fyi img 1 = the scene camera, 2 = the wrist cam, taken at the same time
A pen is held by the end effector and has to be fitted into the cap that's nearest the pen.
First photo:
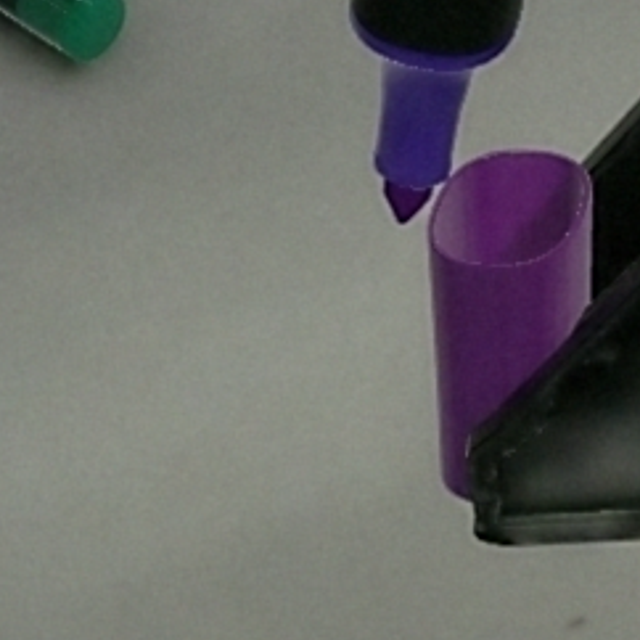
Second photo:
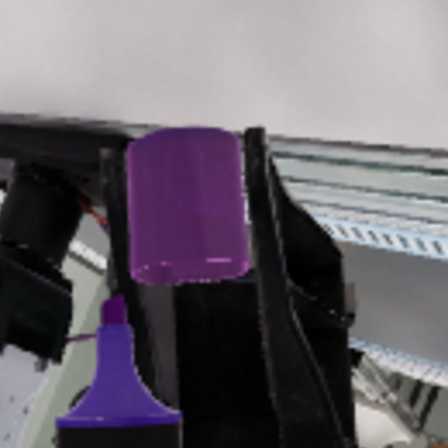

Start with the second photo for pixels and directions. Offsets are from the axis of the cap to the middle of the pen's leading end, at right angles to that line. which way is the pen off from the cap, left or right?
left
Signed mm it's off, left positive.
17.3 mm
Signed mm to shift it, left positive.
-17.3 mm
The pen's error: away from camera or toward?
Toward the camera.
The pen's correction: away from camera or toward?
Away from the camera.
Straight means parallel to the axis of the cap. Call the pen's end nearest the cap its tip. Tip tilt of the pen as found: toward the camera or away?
As found, the tip is tilted 10° toward the camera.
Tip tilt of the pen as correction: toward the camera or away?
As correction, the tip should be tilted 10° away from the camera.
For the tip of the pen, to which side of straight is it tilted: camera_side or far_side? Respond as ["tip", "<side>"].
["tip", "camera_side"]
